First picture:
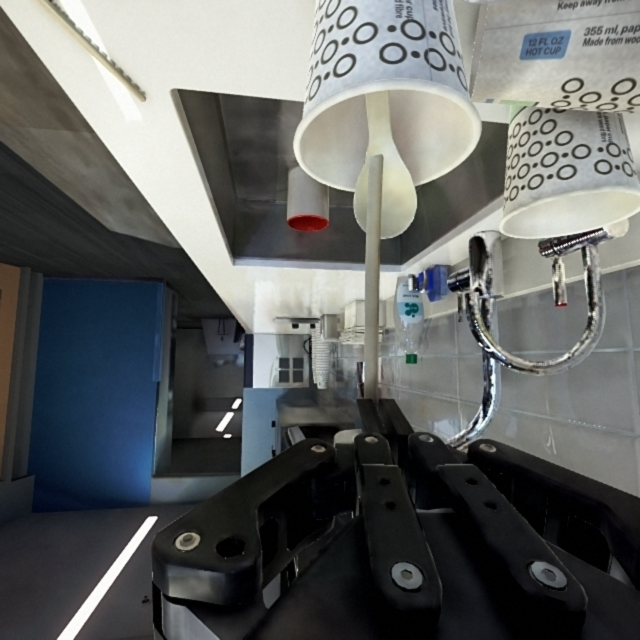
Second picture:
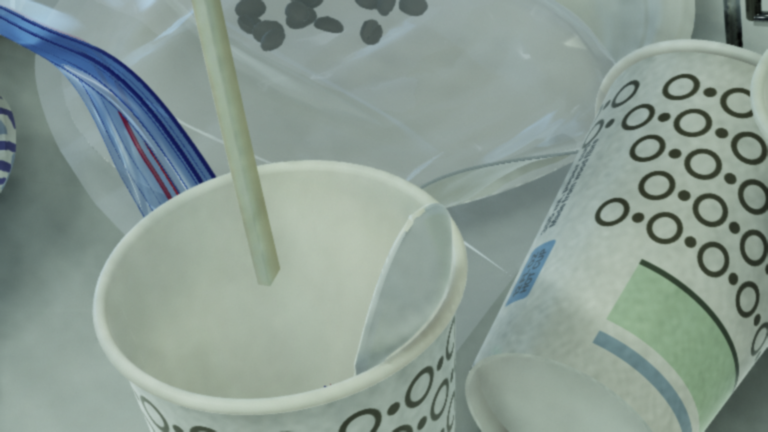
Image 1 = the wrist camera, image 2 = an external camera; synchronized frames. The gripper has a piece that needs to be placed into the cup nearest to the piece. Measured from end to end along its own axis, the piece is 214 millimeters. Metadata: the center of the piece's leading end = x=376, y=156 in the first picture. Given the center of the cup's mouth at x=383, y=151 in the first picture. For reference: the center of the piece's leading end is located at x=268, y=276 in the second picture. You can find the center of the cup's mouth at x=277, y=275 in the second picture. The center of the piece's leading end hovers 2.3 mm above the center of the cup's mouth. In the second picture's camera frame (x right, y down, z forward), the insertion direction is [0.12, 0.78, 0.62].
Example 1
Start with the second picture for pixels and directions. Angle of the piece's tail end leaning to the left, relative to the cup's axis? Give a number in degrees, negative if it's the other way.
0
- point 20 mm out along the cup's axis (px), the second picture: x=264, y=208
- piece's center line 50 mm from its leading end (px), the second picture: x=232, y=105
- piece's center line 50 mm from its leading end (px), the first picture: x=376, y=254
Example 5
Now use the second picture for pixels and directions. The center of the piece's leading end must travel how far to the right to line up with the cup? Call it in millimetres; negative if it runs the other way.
2.1
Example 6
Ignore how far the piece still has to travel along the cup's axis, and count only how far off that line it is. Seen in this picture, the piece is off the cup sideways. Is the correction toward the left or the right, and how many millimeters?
Toward the right, 2.1 mm
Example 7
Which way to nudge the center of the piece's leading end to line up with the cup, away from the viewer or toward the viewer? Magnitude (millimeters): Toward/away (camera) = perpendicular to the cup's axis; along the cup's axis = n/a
away, 2.6 mm
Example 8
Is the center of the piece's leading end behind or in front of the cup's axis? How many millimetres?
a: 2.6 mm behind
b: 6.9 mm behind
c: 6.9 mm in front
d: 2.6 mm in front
d
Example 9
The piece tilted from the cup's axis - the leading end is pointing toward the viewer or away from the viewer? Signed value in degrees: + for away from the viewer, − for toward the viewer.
1
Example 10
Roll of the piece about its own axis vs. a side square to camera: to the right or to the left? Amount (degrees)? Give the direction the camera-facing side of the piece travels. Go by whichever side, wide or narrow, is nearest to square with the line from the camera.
left, 30°
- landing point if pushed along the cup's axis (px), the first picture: x=376, y=152
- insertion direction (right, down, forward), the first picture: [0.00, -0.99, 0.11]
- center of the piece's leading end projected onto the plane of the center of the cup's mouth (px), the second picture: x=270, y=283
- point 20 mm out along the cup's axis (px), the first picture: x=383, y=189
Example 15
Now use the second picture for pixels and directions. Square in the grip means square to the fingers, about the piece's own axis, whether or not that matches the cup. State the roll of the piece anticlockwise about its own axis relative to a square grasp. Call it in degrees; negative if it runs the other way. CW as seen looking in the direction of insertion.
26
